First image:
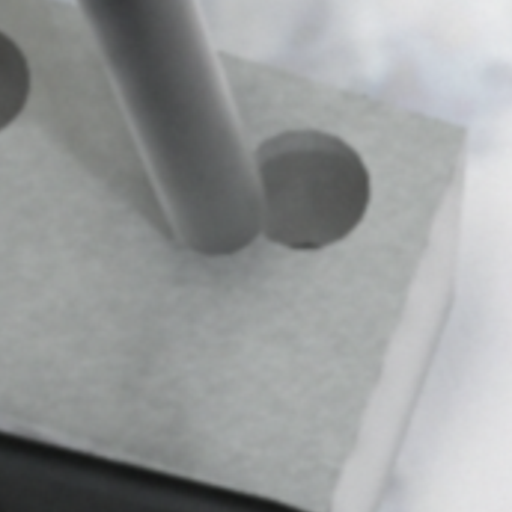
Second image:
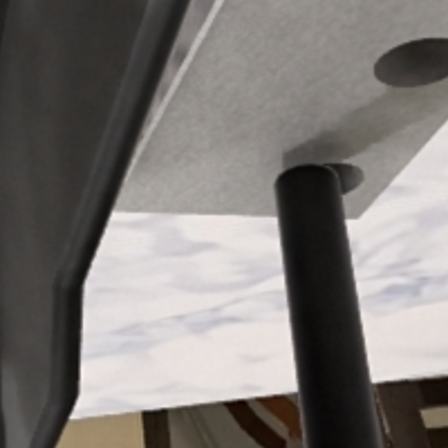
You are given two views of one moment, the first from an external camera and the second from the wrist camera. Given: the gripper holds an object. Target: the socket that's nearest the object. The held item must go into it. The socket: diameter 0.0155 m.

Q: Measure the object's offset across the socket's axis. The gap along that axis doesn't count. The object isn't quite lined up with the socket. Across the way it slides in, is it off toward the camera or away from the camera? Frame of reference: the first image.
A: toward
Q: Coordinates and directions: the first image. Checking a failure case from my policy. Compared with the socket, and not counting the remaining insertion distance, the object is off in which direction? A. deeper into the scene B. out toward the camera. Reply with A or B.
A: B
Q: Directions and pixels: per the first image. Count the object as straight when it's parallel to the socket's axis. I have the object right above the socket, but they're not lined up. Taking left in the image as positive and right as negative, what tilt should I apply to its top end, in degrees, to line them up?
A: -7°
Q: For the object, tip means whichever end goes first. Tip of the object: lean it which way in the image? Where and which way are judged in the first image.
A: Left
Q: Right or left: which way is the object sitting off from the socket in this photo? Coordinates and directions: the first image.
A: left
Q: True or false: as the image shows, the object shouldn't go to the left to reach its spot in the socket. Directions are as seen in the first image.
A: True
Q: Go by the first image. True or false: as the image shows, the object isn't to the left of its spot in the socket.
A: False
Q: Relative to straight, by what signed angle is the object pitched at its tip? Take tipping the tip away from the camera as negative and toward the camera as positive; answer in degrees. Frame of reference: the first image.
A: -3°
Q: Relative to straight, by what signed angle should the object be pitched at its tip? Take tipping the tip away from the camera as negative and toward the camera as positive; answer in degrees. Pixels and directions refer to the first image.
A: +3°
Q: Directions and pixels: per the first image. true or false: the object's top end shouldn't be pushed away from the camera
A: false
